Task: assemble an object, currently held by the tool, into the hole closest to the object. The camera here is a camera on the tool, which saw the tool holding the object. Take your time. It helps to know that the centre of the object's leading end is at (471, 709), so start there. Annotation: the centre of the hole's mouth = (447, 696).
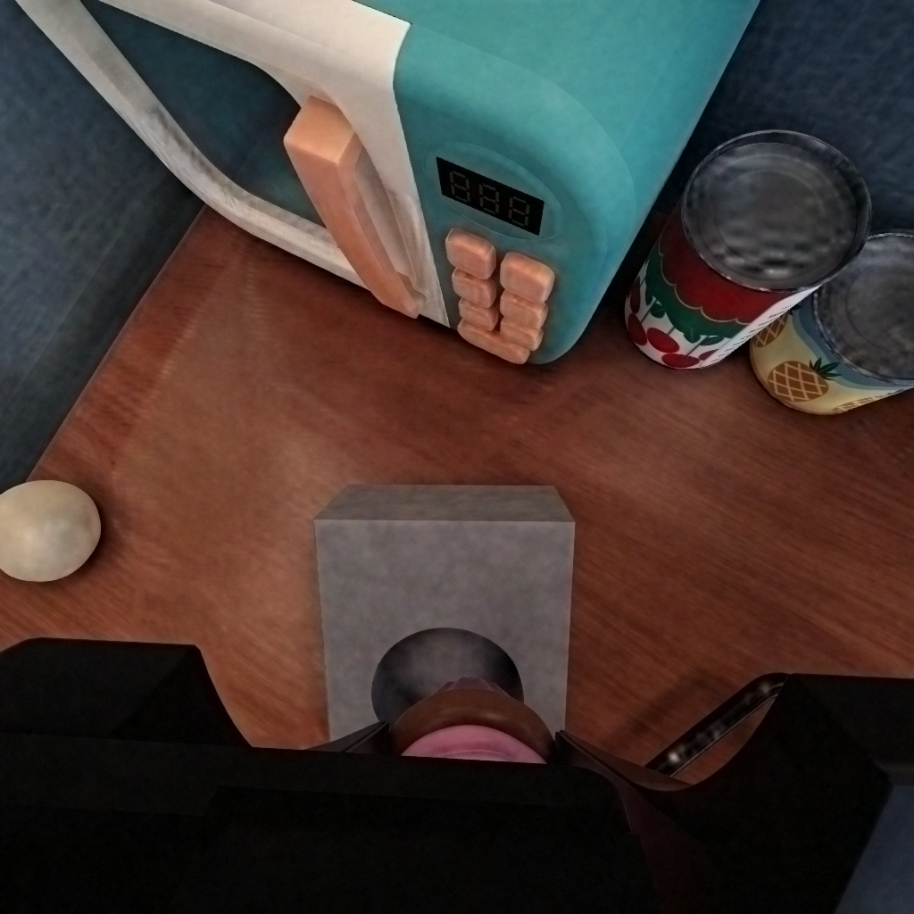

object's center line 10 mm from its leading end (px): (470, 733)
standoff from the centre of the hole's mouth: 5.8 mm
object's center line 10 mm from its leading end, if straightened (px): (470, 732)
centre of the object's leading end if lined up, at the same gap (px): (446, 709)
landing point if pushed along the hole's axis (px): (471, 696)
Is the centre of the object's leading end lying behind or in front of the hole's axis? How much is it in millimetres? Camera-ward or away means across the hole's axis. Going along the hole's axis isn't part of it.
0.6 mm in front
